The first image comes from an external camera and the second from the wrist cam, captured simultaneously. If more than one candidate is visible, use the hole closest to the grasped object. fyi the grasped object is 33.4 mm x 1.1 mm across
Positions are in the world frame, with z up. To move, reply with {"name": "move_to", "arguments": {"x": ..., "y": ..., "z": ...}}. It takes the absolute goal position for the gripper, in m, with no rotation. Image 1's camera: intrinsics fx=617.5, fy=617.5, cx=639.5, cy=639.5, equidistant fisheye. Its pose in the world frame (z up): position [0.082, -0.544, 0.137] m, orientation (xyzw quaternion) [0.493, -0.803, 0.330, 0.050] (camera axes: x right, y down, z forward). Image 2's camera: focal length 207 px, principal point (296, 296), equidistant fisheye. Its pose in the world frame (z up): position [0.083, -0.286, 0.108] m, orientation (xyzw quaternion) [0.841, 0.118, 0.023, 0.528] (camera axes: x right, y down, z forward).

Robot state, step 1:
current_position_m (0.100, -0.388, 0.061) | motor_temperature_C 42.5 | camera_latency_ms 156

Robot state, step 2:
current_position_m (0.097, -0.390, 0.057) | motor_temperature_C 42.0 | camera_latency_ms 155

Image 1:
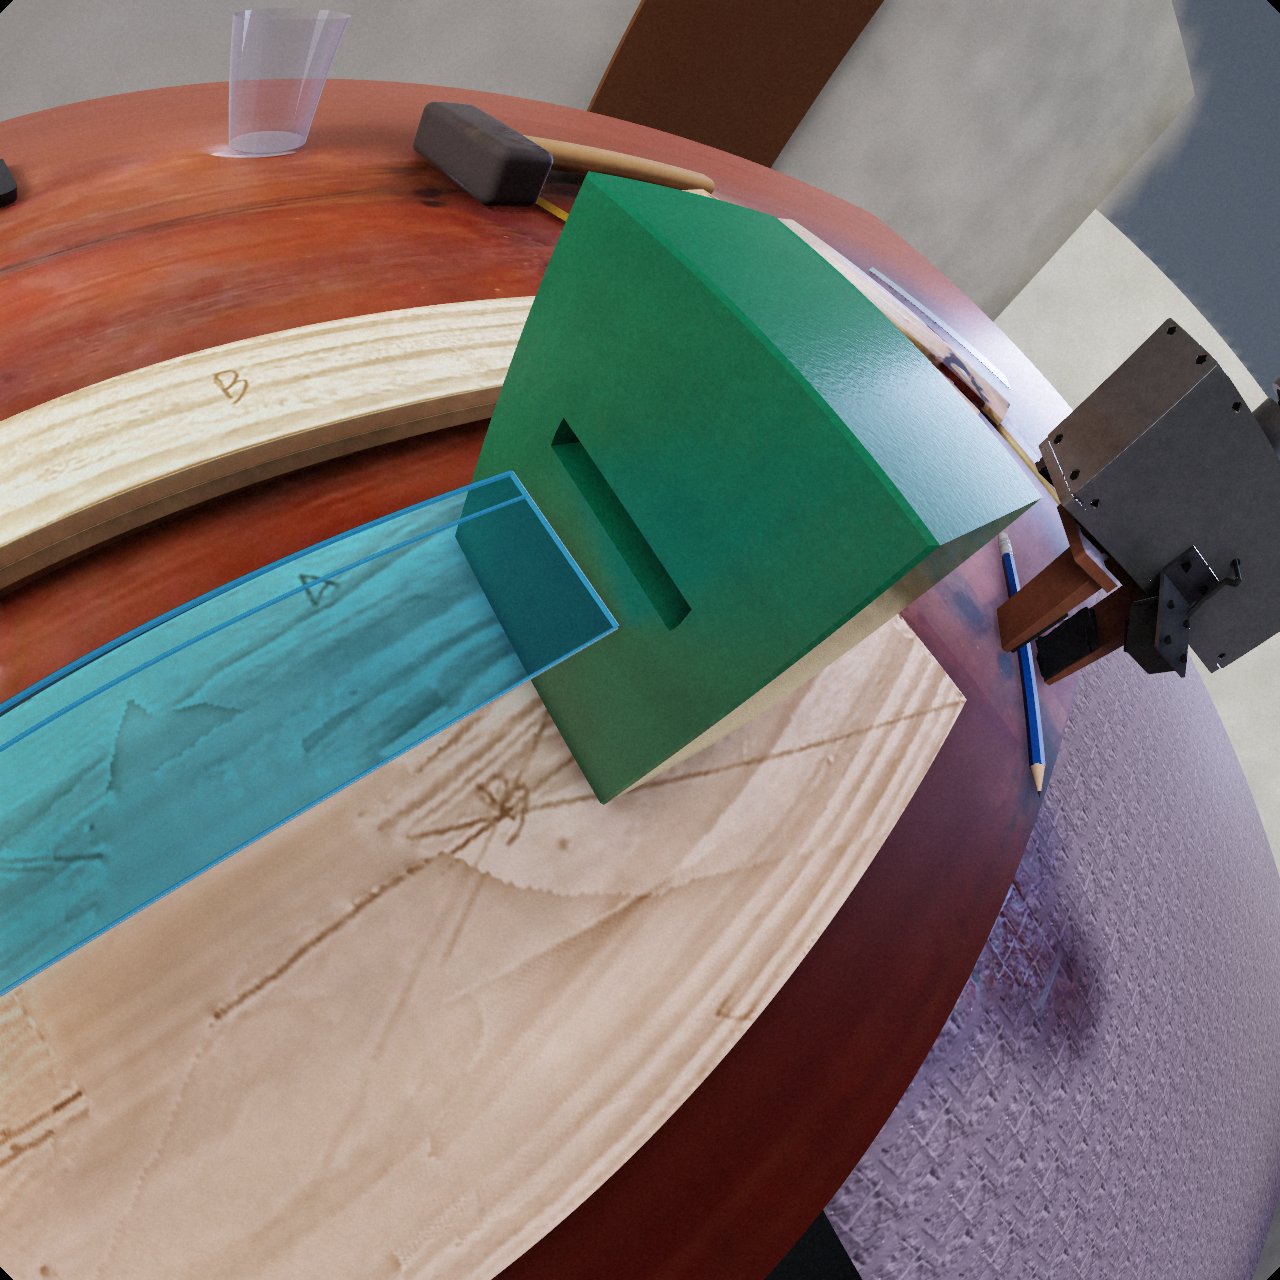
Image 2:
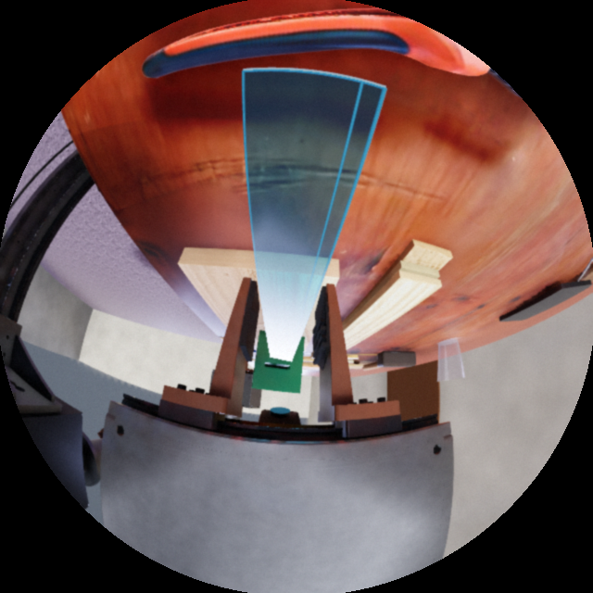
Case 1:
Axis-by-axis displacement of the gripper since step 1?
(-0.003, -0.002, -0.004)
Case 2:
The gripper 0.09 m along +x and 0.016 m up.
{"name": "move_to", "arguments": {"x": 0.187, "y": -0.390, "z": 0.073}}
